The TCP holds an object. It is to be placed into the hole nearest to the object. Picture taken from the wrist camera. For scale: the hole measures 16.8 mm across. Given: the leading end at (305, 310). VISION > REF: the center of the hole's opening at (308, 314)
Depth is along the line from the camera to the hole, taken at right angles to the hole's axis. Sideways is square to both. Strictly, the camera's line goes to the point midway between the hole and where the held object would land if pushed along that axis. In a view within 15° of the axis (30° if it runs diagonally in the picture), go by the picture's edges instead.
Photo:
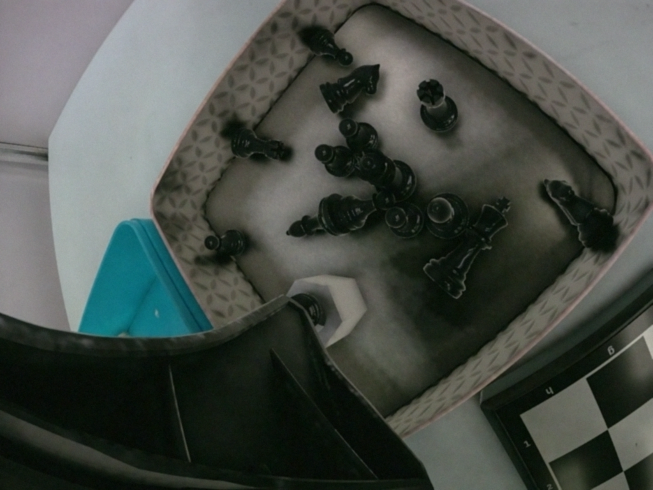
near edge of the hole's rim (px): (324, 309)
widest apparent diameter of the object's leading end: 37 px
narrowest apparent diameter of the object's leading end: 31 px
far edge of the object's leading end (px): (290, 315)
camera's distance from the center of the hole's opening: 14.4 cm
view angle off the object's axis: 32.7 degrees
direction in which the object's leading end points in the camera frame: [0.42, -0.08, 0.90]
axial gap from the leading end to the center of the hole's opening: 1.6 mm
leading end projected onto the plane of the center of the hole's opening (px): (307, 309)
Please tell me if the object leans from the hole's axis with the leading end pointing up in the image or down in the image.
up
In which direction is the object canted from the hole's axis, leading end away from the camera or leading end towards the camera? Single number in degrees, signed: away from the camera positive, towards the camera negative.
0.0
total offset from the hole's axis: 2.2 mm
